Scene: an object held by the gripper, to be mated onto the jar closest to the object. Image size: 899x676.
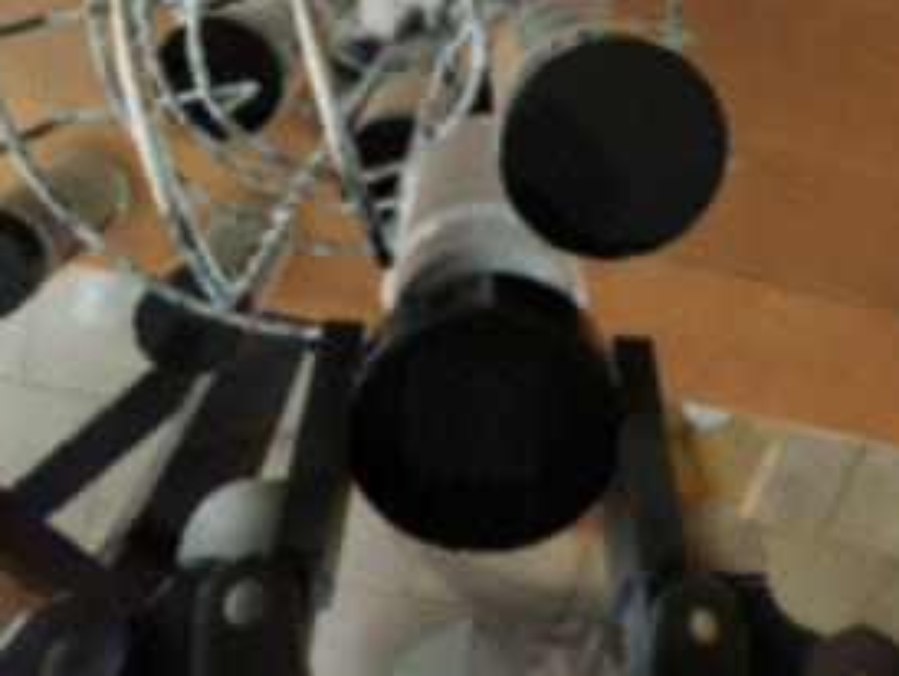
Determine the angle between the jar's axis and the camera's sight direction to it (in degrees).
31.1

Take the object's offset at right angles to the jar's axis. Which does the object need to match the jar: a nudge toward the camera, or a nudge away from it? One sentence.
It needs a nudge away from the camera.

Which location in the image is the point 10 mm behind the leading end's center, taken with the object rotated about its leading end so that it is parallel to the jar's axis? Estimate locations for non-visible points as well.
[486, 428]

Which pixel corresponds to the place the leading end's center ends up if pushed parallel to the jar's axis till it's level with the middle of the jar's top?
[484, 324]

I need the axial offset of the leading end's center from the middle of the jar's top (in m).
0.0209

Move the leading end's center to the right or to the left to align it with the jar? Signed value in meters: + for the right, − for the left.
0.0001
